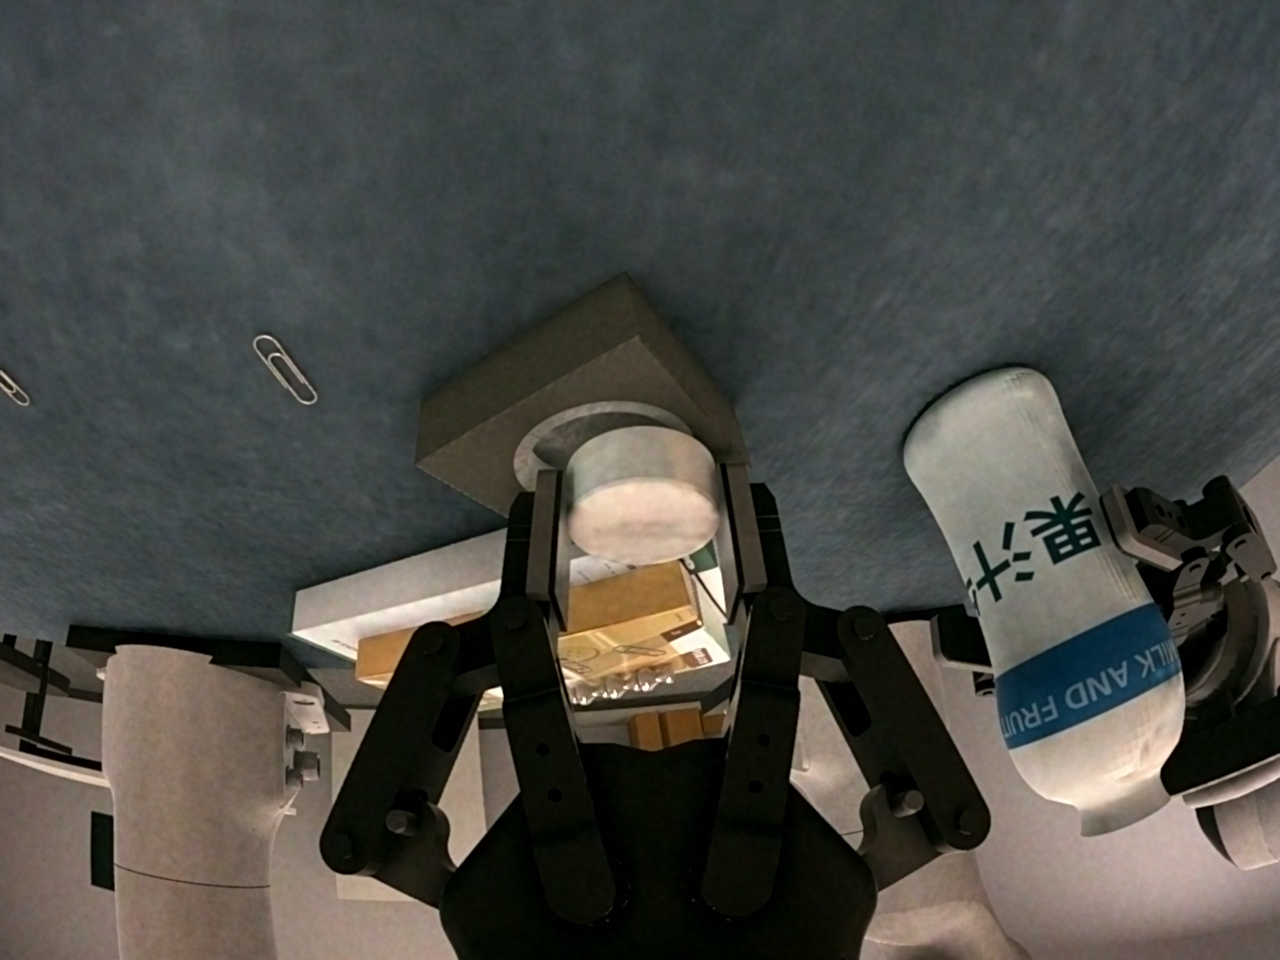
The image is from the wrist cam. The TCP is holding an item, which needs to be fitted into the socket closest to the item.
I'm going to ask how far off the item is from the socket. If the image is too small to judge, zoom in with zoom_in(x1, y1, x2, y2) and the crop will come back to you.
zoom_in(420, 290, 810, 680)
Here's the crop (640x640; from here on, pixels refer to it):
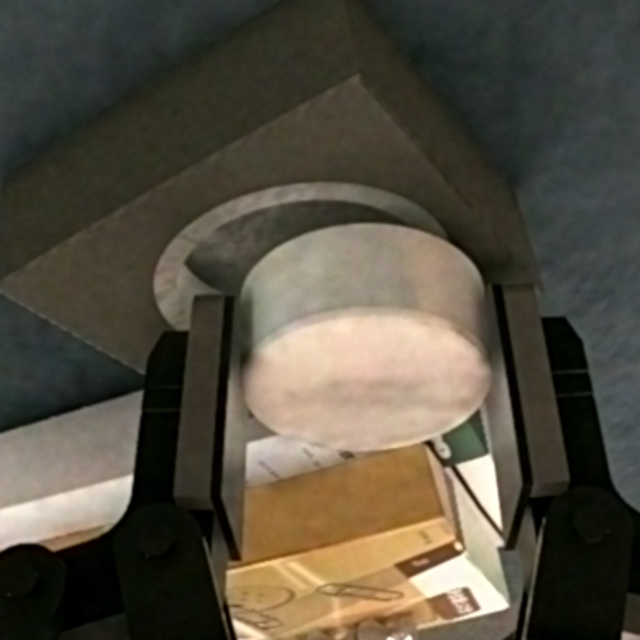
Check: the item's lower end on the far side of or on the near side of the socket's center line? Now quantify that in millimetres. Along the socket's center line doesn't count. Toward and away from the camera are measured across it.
Far side, 5 mm
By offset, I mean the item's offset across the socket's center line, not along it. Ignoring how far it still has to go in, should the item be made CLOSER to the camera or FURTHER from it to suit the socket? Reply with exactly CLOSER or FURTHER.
CLOSER
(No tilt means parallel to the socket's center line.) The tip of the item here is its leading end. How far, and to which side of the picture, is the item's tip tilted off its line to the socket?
6° to the right
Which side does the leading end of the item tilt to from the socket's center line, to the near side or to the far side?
Far side
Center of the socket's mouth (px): [304, 282]
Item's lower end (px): [362, 304]
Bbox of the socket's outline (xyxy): [178, 200, 429, 350]
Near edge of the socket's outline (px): [288, 202]
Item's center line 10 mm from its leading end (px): [365, 354]
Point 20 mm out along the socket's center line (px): [319, 389]
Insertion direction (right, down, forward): [-0.14, -0.83, 0.55]
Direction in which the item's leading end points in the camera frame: [-0.04, -0.79, 0.61]
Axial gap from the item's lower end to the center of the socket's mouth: 3 mm
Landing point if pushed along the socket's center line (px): [360, 291]
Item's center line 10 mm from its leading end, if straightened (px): [371, 356]
